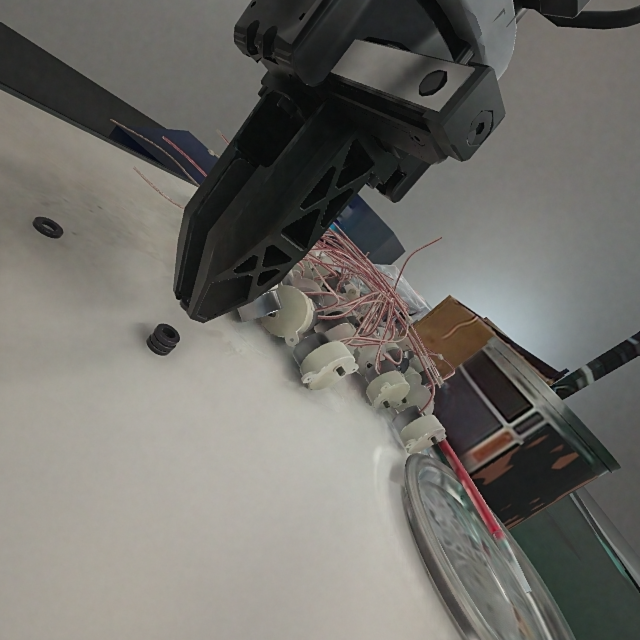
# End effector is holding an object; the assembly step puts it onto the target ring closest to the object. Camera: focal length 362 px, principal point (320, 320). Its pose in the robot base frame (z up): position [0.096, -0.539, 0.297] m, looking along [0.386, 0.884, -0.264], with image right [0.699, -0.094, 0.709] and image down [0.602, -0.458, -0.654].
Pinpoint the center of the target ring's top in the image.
(169, 332)
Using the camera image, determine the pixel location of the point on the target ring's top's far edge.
(173, 327)
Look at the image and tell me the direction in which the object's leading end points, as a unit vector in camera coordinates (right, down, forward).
[-0.53, 0.77, 0.35]
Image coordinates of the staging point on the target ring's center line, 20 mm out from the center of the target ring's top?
(203, 296)
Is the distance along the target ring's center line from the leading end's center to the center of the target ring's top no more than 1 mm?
No
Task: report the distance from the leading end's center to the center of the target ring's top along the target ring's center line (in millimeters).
14.0 mm
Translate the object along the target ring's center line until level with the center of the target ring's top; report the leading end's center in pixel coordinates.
(168, 333)
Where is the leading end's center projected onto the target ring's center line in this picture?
(192, 307)
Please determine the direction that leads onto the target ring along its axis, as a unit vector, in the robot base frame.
[0.00, 0.00, -1.00]
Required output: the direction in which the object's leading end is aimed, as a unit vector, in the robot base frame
[0.23, 0.01, -0.97]
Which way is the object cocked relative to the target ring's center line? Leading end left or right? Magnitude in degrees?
Right, 13 deg
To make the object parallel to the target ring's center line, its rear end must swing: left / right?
Right
